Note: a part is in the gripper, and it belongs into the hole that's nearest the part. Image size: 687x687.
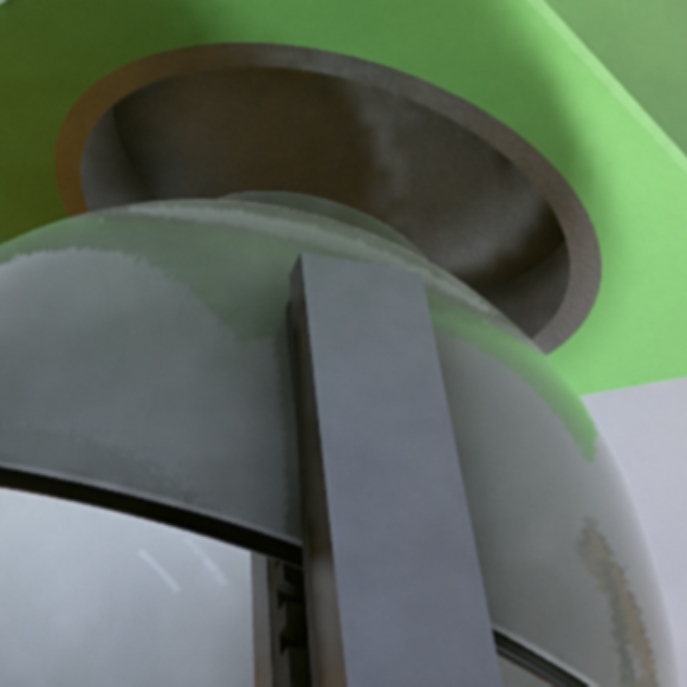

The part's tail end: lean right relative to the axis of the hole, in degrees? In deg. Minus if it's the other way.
0.3
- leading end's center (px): (307, 274)
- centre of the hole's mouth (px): (313, 240)
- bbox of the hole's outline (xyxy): [82, 65, 569, 373]
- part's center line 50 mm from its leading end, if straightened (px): (212, 590)
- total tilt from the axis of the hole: 0.3 degrees
